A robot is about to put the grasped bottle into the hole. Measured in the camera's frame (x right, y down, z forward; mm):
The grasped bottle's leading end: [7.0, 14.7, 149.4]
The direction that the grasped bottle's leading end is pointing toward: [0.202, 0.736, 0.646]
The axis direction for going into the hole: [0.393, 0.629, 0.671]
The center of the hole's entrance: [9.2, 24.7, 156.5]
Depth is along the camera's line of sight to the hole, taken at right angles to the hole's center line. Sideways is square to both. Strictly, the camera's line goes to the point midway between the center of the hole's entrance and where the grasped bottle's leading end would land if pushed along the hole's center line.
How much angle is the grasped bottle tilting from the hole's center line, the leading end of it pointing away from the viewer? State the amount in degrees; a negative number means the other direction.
0

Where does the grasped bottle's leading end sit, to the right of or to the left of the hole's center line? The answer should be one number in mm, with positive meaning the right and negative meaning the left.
3.5

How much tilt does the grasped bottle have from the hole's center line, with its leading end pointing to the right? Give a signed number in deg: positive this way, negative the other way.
-13

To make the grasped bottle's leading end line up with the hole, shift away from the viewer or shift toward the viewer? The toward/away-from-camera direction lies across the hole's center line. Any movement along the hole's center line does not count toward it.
toward
